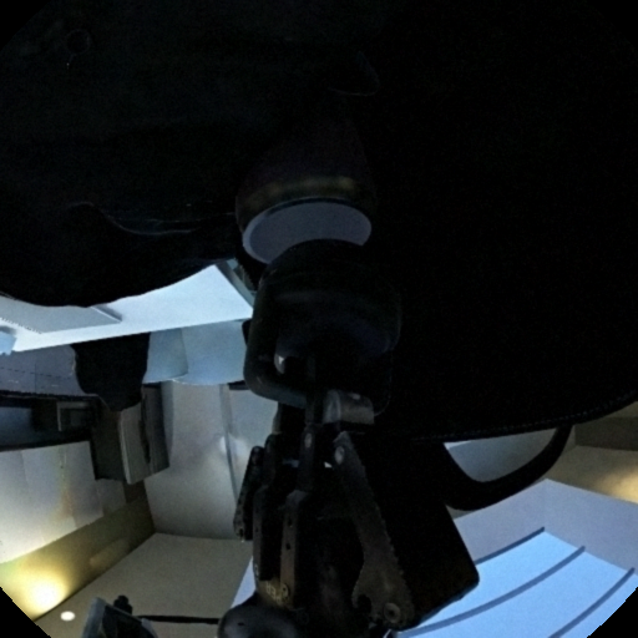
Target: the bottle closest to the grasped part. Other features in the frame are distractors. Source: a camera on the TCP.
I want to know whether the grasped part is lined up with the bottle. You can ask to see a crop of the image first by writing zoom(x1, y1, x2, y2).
zoom(170, 100, 460, 390)
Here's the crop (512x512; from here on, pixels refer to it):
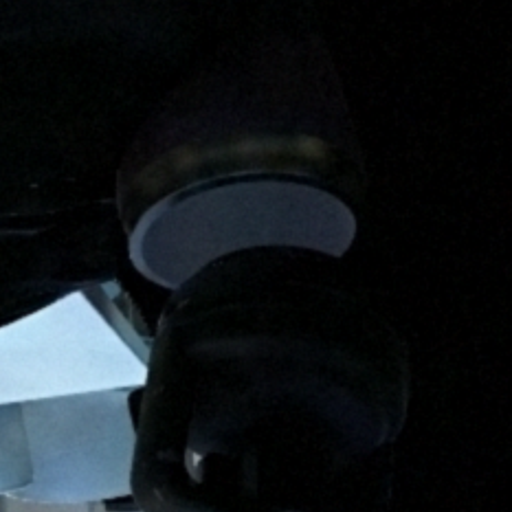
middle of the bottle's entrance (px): (249, 245)
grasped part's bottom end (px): (284, 328)
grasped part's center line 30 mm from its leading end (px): (275, 408)
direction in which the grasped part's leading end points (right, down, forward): [0.10, -0.83, 0.55]
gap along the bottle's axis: 27.6 mm
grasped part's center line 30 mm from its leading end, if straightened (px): (297, 420)
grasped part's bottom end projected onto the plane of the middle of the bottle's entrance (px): (272, 253)
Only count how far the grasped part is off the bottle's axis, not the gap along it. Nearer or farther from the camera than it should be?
farther
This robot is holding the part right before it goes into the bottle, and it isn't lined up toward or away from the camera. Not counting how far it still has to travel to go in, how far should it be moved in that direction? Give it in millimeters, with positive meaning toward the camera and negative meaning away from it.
+7.5 mm
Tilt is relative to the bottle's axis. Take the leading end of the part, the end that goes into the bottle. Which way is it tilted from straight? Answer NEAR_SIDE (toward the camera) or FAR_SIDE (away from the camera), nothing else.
FAR_SIDE
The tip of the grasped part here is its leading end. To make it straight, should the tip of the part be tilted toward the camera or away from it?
The tip should be tilted 21° toward the camera.
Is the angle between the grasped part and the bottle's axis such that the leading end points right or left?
right
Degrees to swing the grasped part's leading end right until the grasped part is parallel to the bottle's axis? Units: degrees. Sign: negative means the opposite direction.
-11
